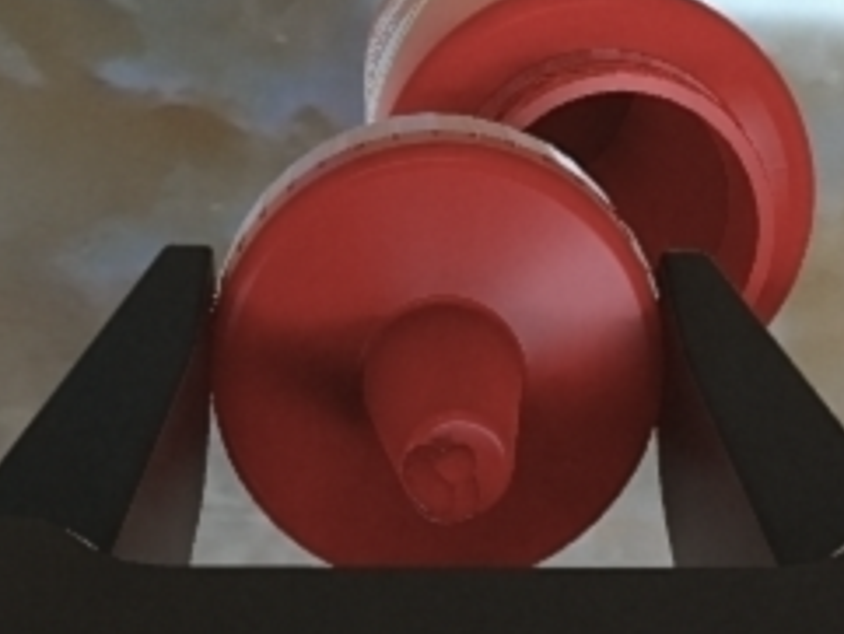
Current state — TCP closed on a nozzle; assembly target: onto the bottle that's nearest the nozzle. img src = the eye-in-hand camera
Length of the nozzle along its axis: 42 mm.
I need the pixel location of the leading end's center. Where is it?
(431, 323)
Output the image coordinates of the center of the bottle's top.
(619, 231)
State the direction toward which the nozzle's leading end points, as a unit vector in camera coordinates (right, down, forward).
[-0.08, -0.08, 0.99]
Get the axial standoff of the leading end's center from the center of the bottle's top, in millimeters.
7.2 mm
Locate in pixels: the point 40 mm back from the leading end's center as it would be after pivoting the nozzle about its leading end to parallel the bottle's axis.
(456, 481)
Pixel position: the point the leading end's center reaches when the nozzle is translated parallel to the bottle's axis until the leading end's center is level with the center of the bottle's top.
(428, 302)
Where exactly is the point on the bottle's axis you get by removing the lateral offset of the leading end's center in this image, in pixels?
(631, 248)
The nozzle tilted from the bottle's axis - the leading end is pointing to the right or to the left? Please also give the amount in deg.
left, 0.3°
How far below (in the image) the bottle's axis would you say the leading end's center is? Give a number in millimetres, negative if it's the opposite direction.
+6.5
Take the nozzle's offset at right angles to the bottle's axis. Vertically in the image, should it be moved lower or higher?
Higher
